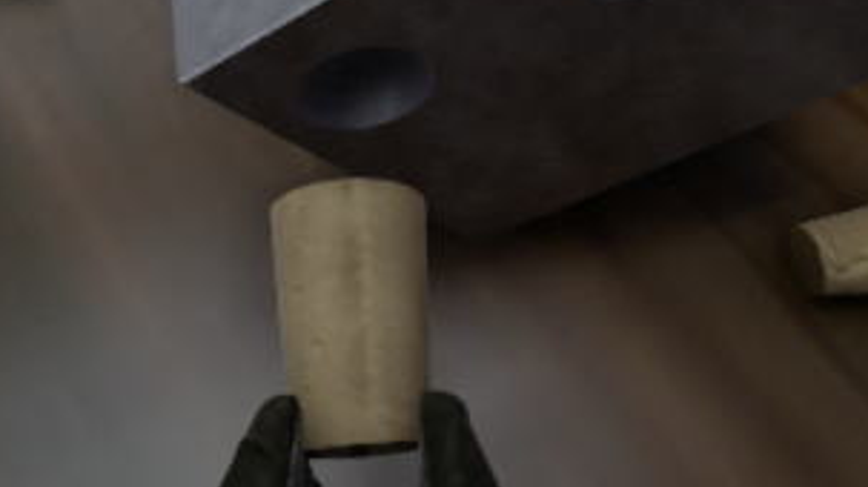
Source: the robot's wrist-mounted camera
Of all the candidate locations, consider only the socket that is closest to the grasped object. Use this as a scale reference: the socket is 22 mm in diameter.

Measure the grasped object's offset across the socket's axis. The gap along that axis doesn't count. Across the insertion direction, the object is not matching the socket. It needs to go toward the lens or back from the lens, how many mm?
Back from the lens, 2 mm.
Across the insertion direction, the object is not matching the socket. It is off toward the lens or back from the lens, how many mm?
Toward the lens, 2 mm.
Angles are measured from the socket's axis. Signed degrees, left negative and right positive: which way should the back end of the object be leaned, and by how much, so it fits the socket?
+7.1°
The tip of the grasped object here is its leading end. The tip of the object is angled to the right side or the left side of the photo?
It is angled to the right side.
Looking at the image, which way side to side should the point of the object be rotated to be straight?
Left
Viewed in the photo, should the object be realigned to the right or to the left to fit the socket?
Right
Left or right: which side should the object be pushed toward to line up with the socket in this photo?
right
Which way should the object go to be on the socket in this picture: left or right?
right
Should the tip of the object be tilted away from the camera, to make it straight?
Yes
